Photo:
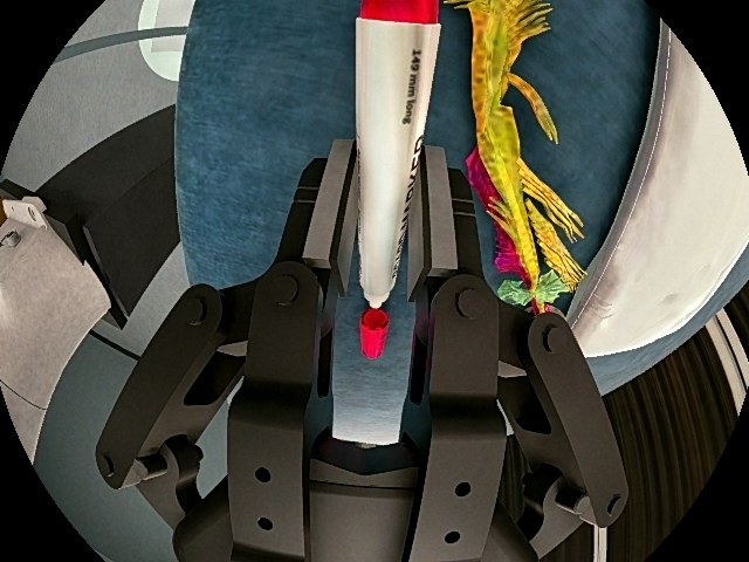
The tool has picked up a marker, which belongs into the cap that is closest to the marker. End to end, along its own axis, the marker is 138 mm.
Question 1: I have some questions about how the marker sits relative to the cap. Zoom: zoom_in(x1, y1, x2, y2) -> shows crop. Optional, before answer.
zoom_in(310, 250, 430, 370)
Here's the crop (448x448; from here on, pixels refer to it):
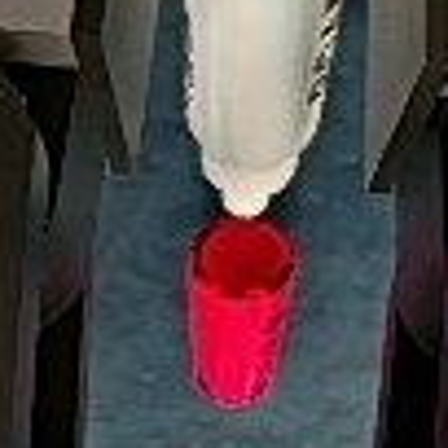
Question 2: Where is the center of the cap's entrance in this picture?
(241, 256)
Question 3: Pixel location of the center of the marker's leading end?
(243, 216)
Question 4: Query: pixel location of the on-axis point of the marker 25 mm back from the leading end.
(250, 136)
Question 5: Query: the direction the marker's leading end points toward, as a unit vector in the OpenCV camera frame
[-0.03, 0.48, 0.87]
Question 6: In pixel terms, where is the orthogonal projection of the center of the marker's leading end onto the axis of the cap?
(245, 201)
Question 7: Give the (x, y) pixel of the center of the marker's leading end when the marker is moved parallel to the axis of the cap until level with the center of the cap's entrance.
(239, 271)
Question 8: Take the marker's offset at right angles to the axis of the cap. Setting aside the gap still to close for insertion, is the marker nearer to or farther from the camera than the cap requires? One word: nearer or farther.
nearer
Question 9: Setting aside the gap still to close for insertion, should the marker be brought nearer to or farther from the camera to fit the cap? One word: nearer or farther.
farther
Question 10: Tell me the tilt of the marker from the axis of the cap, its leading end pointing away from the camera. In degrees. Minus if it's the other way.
+14
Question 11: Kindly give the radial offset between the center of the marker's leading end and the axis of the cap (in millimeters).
2.8 mm
